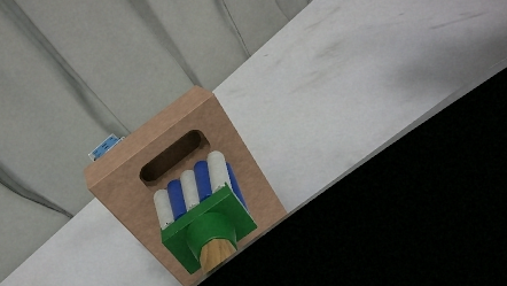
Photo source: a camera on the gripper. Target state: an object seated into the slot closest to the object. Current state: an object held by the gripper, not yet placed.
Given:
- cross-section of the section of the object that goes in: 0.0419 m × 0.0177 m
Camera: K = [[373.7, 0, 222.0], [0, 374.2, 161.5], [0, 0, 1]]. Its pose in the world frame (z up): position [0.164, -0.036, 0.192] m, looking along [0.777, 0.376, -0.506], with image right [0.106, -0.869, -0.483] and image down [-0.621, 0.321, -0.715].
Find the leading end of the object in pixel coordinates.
[192, 182]
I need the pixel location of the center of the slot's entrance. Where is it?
[175, 161]
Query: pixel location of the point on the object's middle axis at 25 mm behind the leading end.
[199, 203]
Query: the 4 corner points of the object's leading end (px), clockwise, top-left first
[149, 195], [217, 146], [234, 170], [168, 217]
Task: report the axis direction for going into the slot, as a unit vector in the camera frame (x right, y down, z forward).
[-0.40, -0.34, 0.85]
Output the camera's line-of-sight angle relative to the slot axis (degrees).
26
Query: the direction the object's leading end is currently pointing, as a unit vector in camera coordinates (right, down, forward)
[-0.20, -0.32, 0.93]
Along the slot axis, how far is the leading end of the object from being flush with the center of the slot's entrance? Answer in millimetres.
26.4 mm
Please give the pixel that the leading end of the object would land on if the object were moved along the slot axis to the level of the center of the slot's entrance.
[177, 164]
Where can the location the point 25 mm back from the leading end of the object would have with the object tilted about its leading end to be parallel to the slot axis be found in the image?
[210, 203]
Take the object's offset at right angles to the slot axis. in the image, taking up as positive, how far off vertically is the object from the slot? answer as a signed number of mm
-2.5 mm
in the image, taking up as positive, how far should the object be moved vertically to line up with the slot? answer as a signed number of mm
+2.5 mm
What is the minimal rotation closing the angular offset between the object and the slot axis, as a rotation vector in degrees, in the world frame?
[5, -7, 9]
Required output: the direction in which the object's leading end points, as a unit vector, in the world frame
[0.89, 0.42, -0.14]
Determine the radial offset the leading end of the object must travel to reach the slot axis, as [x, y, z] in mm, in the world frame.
[0.4, -0.5, 2.5]
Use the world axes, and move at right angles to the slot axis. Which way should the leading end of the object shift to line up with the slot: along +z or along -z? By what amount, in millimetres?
2.5 mm +z
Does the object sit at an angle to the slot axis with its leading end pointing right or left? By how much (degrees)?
12° right
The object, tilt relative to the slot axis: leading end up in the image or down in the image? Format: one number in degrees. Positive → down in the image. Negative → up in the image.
2
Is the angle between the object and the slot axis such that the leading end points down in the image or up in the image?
Down
